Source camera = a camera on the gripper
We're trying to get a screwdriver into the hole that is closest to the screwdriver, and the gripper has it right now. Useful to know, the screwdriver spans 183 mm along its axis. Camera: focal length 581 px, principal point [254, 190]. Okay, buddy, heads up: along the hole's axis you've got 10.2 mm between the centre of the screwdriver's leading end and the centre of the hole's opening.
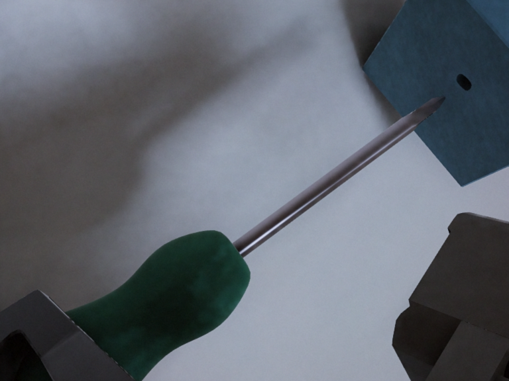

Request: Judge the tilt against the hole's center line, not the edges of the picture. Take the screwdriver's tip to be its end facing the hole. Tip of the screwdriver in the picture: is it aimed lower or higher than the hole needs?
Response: lower
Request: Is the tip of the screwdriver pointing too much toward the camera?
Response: Yes
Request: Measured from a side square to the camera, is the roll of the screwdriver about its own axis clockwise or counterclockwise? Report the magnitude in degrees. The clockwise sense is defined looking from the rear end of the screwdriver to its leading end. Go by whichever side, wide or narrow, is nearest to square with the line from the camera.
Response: Can't tell exactly from this view: probably between 7° clockwise and 20° counterclockwise. A closer look or another angle would help.
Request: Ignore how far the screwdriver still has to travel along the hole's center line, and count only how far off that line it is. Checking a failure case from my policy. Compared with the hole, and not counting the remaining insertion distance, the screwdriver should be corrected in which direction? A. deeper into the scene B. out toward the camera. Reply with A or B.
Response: A
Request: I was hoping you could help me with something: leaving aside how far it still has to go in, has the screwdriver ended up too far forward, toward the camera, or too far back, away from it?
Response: forward
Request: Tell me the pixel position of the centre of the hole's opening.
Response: [463, 82]
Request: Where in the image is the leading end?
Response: [444, 97]
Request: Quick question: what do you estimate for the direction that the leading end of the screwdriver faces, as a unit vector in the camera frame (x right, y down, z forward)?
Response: [0.80, -0.58, 0.14]
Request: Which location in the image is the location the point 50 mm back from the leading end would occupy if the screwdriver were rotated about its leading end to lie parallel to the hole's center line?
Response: [312, 201]
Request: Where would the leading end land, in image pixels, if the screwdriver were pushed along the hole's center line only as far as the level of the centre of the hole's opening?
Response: [469, 77]
